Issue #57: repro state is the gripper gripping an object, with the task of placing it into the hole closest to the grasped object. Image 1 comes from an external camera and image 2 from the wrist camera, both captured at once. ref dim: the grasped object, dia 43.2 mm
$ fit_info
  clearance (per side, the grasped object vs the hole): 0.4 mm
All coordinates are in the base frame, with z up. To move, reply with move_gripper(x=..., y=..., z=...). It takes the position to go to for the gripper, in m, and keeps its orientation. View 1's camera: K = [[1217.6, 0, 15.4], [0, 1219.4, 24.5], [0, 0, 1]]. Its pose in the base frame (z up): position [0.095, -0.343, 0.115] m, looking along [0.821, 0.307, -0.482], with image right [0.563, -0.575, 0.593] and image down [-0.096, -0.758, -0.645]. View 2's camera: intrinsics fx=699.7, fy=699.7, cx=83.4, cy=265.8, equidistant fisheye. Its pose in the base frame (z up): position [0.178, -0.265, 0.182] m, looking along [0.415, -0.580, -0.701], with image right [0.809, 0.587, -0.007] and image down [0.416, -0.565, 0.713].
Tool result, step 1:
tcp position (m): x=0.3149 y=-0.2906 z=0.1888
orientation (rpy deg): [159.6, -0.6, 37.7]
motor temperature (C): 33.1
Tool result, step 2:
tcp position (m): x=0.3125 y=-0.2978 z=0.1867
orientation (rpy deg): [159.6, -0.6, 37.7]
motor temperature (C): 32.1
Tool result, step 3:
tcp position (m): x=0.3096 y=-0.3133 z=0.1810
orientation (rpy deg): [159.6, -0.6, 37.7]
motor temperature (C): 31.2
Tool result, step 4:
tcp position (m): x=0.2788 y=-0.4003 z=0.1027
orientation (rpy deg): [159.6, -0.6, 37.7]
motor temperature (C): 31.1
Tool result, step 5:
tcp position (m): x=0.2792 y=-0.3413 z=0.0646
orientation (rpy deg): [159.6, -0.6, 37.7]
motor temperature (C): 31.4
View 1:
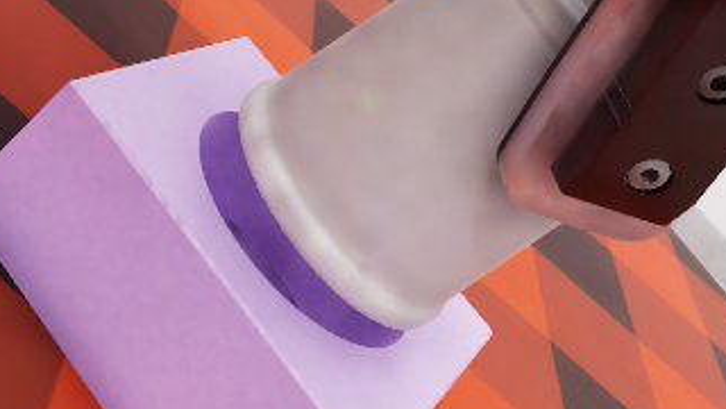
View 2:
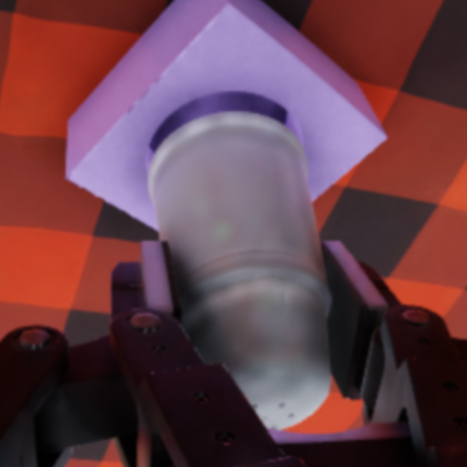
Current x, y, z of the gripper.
x=0.2792 y=-0.3413 z=0.0646

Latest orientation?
[159.6, -0.6, 37.7]

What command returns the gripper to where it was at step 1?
move_gripper(x=0.3149, y=-0.2906, z=0.1888)
